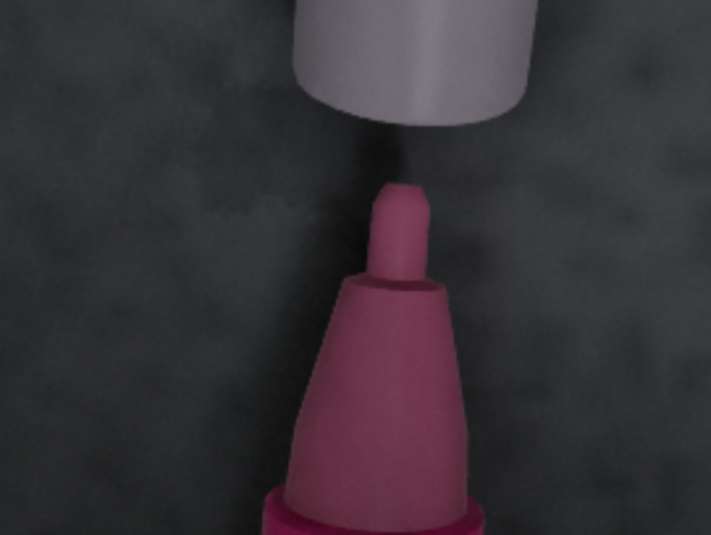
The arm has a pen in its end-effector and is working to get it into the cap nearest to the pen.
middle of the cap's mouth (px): (409, 78)
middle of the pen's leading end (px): (403, 184)
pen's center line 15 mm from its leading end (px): (385, 395)
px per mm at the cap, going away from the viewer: 5.4
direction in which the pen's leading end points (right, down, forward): [0.09, -1.00, -0.03]
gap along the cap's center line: 7 mm
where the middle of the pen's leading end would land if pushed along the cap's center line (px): (412, 90)
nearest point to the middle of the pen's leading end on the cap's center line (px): (401, 170)
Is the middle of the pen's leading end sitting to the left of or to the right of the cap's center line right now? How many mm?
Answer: 0 mm
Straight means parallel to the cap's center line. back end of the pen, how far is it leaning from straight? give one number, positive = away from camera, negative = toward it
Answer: -23°
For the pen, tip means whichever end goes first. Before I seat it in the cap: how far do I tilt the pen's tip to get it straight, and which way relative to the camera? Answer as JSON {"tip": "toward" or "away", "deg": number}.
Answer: {"tip": "toward", "deg": 23}
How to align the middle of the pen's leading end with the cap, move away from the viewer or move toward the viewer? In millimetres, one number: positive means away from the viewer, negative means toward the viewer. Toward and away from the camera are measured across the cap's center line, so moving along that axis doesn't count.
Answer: 2
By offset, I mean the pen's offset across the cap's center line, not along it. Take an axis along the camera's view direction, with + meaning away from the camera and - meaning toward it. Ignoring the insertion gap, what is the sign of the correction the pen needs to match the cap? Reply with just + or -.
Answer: +
